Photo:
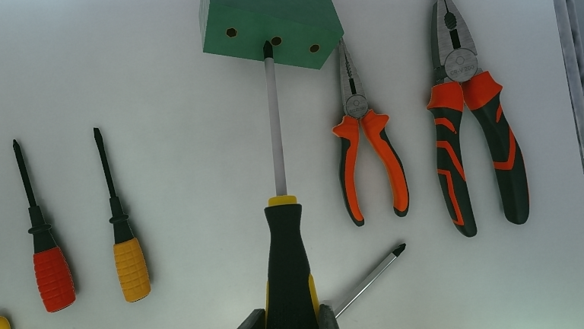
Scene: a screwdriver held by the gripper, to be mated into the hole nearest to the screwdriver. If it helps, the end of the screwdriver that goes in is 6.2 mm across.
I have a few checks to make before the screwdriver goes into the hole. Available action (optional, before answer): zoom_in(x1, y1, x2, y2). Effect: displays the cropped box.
zoom_in(220, 0, 320, 100)
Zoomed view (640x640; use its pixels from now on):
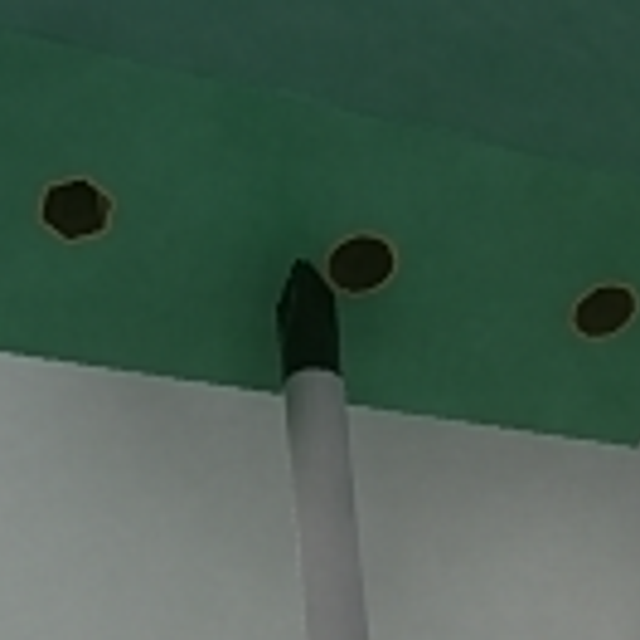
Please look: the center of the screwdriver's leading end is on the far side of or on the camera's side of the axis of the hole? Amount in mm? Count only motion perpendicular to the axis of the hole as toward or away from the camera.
camera's side, 2.5 mm
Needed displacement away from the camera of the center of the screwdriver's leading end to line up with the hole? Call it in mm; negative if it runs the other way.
2.5
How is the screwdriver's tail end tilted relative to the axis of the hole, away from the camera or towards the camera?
away
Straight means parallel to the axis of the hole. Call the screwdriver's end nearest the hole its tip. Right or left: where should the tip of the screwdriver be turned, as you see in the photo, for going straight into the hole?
left
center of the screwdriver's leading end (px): [302, 265]
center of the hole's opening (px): [360, 264]
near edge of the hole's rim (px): [354, 237]
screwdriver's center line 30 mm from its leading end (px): [327, 526]
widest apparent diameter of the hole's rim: 67 px
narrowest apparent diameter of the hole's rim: 53 px
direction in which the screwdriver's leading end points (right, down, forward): [-0.10, -0.97, 0.23]
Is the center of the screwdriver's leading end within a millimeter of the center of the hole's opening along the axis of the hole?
yes
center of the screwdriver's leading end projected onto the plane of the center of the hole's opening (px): [301, 260]
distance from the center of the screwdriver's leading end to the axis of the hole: 6.4 mm
